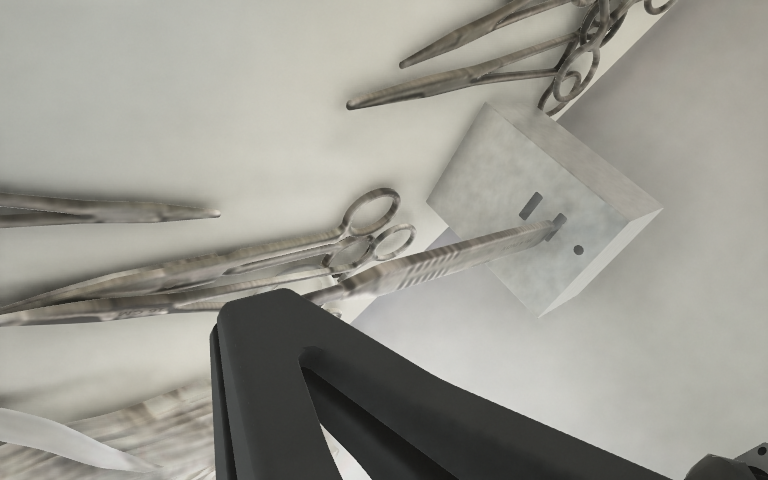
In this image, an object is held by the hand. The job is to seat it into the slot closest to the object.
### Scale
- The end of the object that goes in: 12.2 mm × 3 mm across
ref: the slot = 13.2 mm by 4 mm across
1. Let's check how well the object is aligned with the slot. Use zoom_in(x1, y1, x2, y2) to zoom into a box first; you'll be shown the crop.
zoom_in(450, 160, 590, 300)
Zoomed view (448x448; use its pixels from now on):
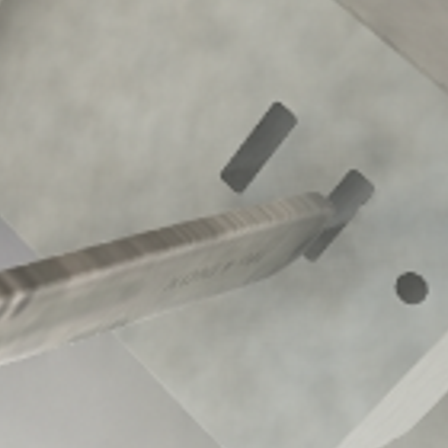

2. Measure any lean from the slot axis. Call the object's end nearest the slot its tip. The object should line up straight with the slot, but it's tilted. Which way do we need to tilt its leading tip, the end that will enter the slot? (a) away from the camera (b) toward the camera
b

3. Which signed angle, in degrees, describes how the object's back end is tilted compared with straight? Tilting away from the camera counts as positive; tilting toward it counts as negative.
-5°

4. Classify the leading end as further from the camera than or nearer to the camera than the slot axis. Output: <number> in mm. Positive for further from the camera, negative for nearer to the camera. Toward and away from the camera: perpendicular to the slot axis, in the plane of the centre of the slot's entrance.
-0.5
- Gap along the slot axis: 7.5 mm
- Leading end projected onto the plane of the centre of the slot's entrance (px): [338, 219]
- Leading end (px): [309, 229]

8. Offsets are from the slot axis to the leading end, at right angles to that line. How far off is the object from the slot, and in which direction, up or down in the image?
0.6 mm down

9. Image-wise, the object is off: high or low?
Low
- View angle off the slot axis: 27 degrees
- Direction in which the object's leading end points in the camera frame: [0.66, -0.13, 0.74]

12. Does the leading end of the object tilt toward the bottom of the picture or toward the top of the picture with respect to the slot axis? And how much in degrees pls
Down, 1 degree
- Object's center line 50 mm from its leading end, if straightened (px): [69, 313]
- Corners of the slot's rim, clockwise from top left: [352, 166], [377, 188], [312, 264], [289, 243]
